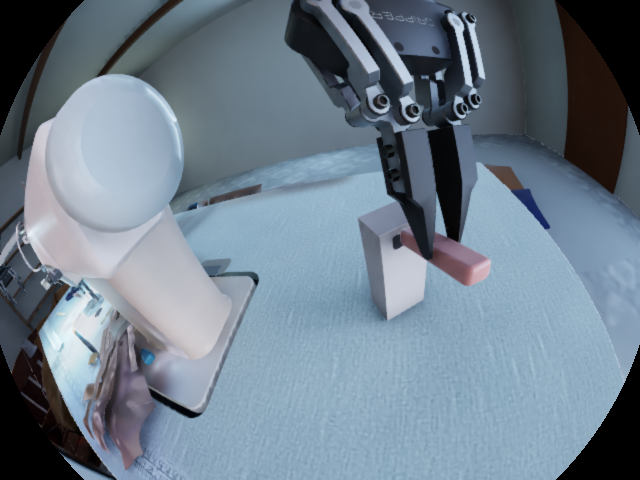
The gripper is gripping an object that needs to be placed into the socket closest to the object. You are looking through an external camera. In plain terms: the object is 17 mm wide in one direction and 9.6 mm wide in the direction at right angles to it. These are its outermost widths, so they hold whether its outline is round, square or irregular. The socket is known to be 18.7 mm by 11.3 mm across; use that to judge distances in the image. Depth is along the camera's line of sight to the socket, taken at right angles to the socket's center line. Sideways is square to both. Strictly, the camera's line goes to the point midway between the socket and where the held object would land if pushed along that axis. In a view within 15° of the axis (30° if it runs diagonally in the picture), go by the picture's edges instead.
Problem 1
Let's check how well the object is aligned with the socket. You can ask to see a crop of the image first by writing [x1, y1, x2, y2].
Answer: [370, 180, 500, 310]
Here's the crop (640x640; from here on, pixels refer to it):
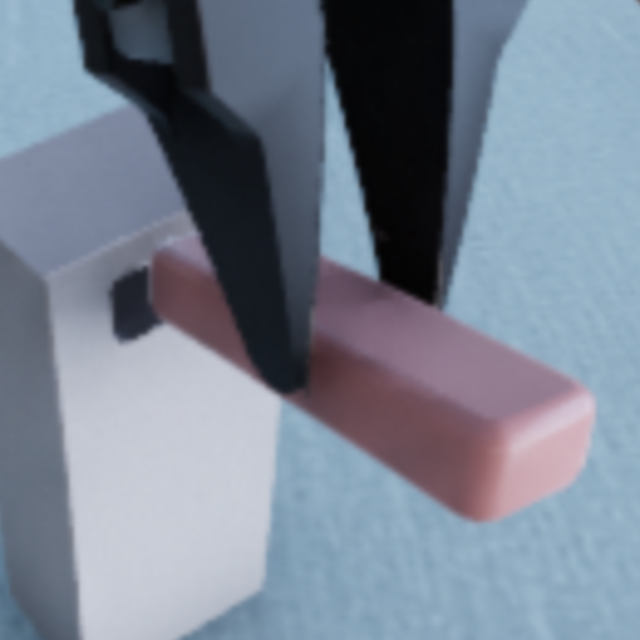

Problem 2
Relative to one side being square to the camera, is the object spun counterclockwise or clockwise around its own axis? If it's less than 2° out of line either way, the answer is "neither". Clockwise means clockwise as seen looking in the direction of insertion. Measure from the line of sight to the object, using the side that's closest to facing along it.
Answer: counterclockwise

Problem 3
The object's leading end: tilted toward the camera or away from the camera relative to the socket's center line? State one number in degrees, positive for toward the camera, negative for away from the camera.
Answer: -11.9

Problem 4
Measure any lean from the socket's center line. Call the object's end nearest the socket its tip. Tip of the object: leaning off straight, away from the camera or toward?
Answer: Away

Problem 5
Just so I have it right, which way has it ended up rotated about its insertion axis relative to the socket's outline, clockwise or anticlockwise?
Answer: Clockwise

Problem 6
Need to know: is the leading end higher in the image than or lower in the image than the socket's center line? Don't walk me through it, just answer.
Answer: higher

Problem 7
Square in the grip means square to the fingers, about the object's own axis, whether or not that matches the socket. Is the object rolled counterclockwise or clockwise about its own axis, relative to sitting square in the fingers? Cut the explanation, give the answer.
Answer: clockwise

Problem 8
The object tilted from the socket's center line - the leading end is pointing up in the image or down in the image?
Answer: down
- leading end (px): [196, 263]
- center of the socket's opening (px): [172, 284]
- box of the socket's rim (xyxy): [108, 219, 228, 349]
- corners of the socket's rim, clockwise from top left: [108, 277], [228, 219], [228, 290], [114, 349]
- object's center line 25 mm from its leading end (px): [324, 333]
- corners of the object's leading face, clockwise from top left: [143, 240], [246, 217], [245, 285], [144, 311]
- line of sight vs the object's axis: 39.3°
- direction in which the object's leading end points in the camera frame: [-0.23, -0.32, 0.92]
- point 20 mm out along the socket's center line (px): [275, 369]
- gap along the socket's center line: 1.4 mm
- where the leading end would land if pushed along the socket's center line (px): [189, 258]
